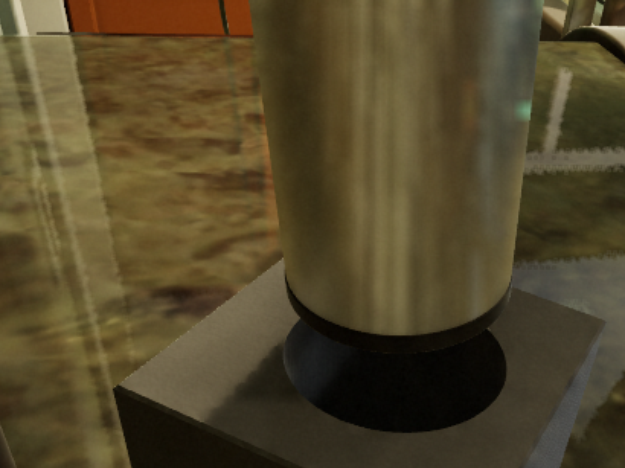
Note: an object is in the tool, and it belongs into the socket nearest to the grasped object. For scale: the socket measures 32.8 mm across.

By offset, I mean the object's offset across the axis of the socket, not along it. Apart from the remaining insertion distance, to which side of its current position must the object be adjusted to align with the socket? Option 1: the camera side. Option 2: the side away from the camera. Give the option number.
1

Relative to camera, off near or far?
Far

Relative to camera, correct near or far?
Near

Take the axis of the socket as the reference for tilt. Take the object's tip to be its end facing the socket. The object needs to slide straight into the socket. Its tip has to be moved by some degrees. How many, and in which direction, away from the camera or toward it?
3 degrees, toward the camera.

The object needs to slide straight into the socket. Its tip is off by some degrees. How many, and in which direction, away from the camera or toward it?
3 degrees, away from the camera.

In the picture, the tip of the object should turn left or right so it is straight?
left

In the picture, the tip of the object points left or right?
right

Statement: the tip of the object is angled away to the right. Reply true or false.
true
